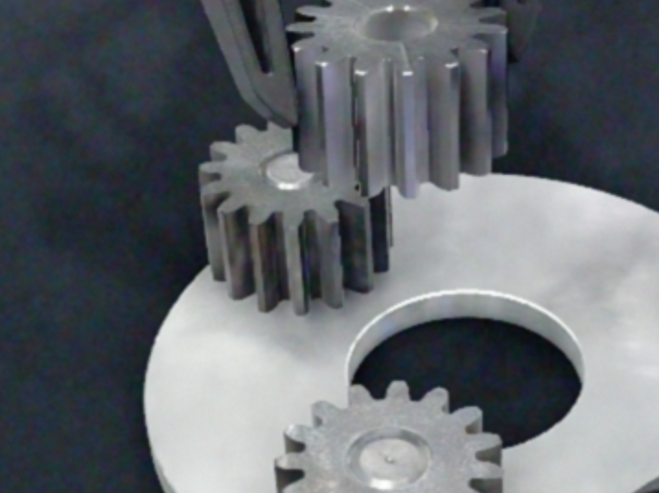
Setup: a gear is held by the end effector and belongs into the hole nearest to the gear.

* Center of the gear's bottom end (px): [399, 146]
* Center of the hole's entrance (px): [465, 368]
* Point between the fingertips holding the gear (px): [403, 95]
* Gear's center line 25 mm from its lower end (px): [396, 29]
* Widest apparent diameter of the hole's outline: 237 px
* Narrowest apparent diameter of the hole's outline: 160 px
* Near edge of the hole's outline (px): [468, 452]
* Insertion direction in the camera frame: [0.08, 0.71, 0.70]
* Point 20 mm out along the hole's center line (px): [464, 296]
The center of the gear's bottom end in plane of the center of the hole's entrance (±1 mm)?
No
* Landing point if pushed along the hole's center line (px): [406, 335]
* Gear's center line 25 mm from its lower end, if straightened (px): [396, 38]
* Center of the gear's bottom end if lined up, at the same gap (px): [464, 177]
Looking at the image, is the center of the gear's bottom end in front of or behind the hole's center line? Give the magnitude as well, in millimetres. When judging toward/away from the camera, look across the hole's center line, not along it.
Behind, 10.8 mm
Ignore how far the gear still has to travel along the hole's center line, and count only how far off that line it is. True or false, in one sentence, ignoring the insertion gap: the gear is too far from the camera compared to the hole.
True, it is too far from the camera.
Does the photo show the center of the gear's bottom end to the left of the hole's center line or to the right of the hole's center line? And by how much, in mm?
Left, 12.5 mm
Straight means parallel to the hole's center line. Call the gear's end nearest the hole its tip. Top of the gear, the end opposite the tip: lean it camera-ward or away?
Camera-ward
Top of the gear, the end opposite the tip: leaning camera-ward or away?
Away
